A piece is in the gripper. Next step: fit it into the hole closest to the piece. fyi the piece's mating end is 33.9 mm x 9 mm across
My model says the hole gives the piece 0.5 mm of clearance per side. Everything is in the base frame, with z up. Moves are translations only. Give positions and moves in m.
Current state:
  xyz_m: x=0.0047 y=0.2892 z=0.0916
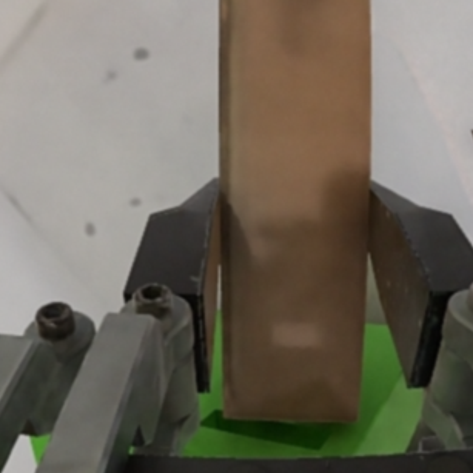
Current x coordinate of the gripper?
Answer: 0.0047 m
